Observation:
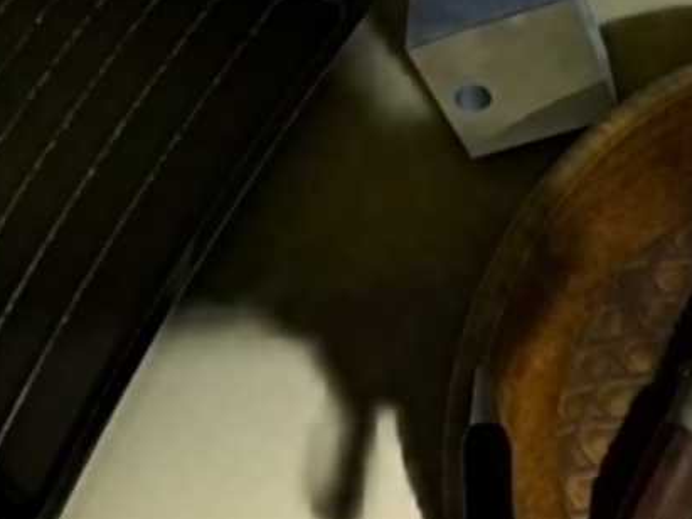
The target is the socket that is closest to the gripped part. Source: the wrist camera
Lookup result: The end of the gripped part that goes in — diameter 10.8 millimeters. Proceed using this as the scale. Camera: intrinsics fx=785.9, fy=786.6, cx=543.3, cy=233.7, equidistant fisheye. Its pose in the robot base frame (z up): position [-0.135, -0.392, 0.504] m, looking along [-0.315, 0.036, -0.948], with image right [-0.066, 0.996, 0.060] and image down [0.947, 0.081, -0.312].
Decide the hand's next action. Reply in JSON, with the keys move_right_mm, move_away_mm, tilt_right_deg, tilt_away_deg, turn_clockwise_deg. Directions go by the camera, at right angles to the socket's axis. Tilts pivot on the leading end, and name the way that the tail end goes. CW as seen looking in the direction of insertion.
{"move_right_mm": -0.4, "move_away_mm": 7.2, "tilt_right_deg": 1, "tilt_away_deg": 4, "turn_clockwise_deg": 0}
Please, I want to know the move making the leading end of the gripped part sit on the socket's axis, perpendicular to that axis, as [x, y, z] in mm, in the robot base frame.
[2.3, -0.2, -6.9]
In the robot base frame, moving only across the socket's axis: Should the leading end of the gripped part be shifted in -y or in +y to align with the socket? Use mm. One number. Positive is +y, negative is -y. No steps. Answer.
-0.2
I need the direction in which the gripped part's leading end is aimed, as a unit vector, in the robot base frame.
[-0.92, -0.10, -0.38]
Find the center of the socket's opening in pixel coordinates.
(473, 98)
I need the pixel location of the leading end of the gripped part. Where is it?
(483, 367)
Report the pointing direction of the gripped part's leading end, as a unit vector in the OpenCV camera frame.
[-0.06, -0.76, 0.64]
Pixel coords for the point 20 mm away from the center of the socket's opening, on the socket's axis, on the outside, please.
(474, 145)
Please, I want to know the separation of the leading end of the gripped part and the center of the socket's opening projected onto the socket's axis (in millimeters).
95.2 mm
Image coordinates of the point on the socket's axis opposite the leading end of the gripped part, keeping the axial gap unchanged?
(482, 381)
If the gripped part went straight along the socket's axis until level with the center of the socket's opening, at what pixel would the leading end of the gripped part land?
(474, 81)
